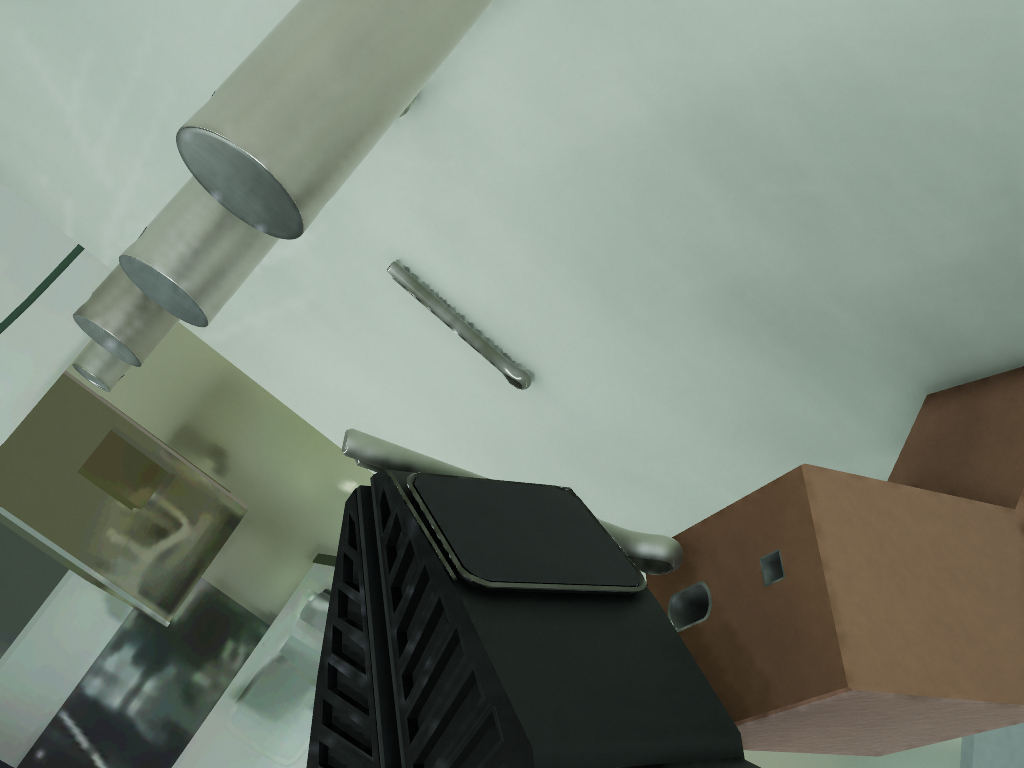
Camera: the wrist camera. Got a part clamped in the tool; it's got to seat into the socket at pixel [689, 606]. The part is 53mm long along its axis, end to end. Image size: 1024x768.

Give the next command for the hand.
Swing the part's rear end 9° down in the image, pivoting on its leading end. Move the part 6.1 mm down in the image and 2.6 mm away from the camera. Then guide it straight in.
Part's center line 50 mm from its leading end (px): (366, 451)
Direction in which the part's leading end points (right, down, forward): [0.85, 0.35, 0.40]
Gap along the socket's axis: 4.9 mm
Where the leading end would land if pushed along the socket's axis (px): (704, 566)
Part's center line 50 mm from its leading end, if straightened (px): (352, 514)
